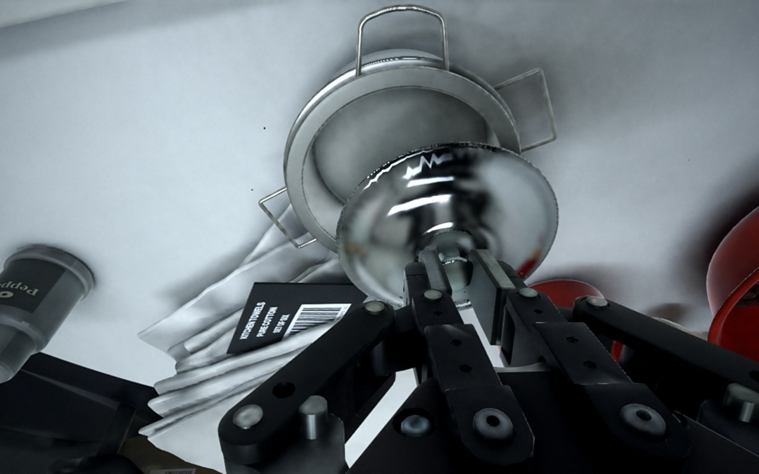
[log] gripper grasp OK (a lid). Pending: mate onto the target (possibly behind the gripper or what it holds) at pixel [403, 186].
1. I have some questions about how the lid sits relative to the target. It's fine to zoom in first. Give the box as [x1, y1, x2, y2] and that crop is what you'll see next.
[180, 0, 650, 470]
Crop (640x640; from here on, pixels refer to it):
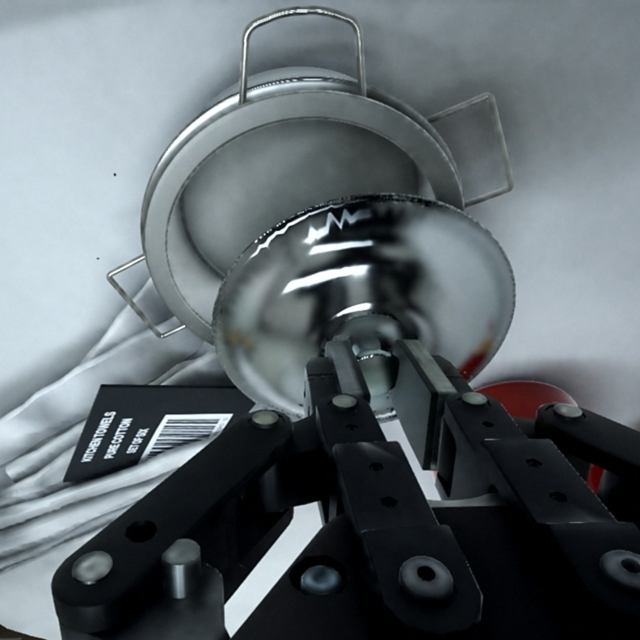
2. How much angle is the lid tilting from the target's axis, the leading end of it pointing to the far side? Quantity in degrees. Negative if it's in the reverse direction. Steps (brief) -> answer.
Leading end at (362, 328)
20 mm back along its center line: (372, 372)
If it were straight, that would be at (373, 373)
The difference has a component of 0.6 px to the near side
At about 2.31 px/mm, that's 0.6 / 2.31 = 0.3 mm
Its back end leans asin(0.3 / 20) = 1° that way, so its leading end points to the far side
So: 1
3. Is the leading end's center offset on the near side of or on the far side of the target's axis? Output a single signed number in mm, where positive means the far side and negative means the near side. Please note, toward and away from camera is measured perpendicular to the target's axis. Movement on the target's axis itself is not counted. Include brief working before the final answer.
Leading end at (362, 328), target at (304, 254)
Gap along the axis ≈ 10.6 mm
Pushed straight on, it lands at (356, 308)
Its miss has a component of 63.4 px to the far side
Scale that way ≈ 2.45 px/mm
Offset = 63.4 / 2.45 = 25.9 mm
So: 25.9
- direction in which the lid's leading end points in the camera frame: [-0.04, -0.64, 0.77]
